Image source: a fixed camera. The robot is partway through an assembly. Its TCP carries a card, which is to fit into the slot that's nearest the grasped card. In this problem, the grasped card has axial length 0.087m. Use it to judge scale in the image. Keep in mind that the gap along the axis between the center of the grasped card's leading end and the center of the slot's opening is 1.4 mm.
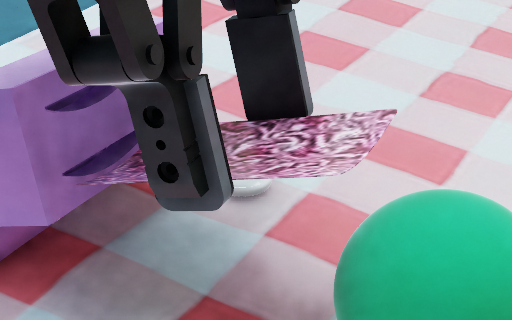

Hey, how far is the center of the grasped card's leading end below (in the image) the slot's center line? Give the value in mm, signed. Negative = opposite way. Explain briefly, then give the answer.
Leading end at [122, 158], slot at [117, 150]
Gap along the axis ≈ 1.4 mm
Pushed straight in, it lands at [119, 158]
Its miss has a component of 8.1 px toward the bottom of the picture
Scale that way ≈ 3.06 px/mm
Offset = 8.1 / 3.06 = 2.6 mm
So: 2.6

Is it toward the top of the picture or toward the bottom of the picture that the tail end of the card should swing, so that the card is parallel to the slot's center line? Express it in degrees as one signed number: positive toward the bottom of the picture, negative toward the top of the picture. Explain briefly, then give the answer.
Leading end at [122, 158]
50 mm back along its center line: [258, 150]
If it were straight, that would be at [258, 151]
The difference has a component of 0.8 px toward the top of the picture
At about 3.3 px/mm, that's 0.8 / 3.3 = 0.2 mm
Its tail end leans asin(0.2 / 50) = 0° that way
So: 0
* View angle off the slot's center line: 54°
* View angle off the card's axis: 55°
